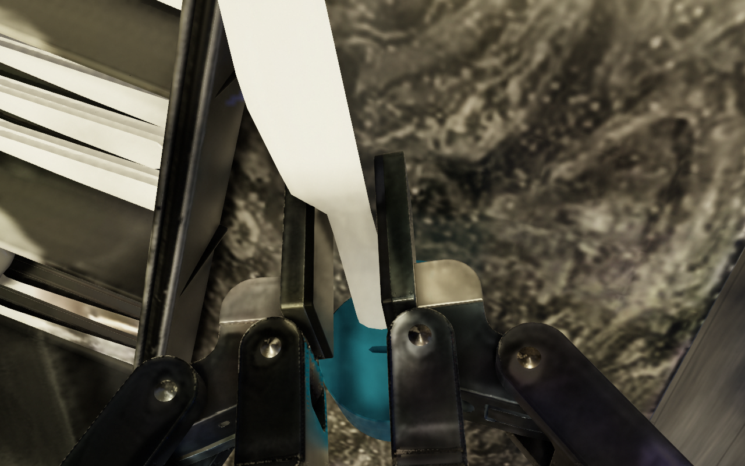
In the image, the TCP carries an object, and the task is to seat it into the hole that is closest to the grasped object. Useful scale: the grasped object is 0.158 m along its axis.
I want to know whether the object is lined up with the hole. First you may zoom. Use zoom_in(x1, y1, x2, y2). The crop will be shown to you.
zoom_in(320, 260, 460, 400)
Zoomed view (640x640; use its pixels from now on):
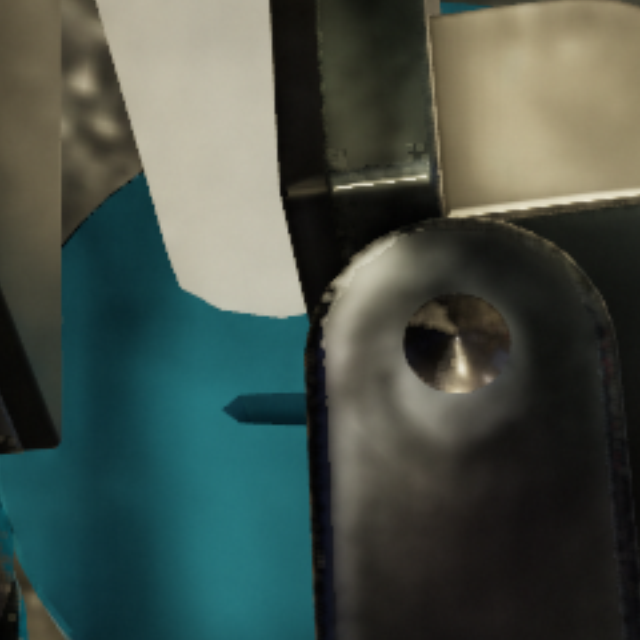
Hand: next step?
Swing the object's rear end 5 degrees away from the camera, pivoting on its leading end. Then push it straight in.
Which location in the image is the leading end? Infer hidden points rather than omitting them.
(283, 306)
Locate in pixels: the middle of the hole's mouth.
(316, 408)
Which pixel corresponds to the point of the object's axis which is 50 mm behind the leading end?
(182, 27)
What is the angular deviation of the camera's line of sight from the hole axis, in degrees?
21 degrees
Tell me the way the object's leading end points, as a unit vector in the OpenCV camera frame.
[0.12, 0.42, 0.90]
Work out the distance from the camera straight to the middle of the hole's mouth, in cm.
23.4 cm
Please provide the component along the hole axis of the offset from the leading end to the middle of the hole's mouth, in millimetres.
19 mm
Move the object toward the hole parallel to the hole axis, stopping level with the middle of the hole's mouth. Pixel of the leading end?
(315, 403)
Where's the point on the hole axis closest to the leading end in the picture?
(284, 312)
